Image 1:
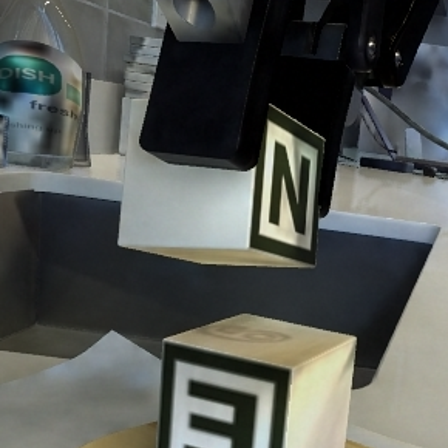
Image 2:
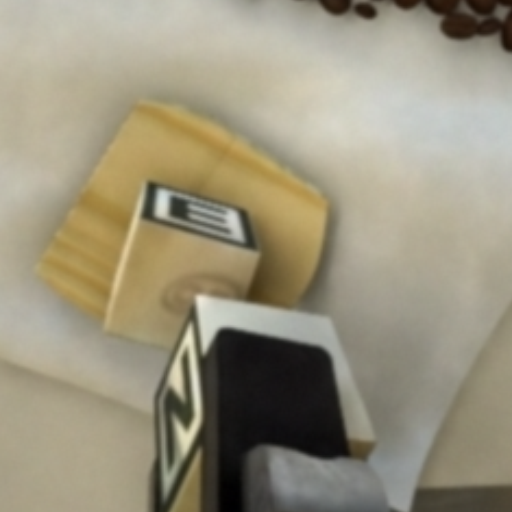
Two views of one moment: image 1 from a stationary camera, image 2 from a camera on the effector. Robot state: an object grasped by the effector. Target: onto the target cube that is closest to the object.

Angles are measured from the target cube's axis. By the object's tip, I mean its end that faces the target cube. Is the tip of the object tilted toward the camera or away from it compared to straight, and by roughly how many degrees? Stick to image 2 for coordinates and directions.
Toward the camera, 16°
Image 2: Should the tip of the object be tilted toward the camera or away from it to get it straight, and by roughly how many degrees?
Away from the camera, 16°
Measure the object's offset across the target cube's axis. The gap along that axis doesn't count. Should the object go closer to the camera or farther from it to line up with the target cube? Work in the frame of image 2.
Closer
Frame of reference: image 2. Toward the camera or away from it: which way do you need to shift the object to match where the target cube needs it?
Toward
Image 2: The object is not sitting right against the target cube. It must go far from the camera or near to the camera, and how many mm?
Near to the camera, by 8.8 mm.
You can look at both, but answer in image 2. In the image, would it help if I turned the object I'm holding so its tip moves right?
Yes
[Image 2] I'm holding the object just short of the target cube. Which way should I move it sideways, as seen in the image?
Left.
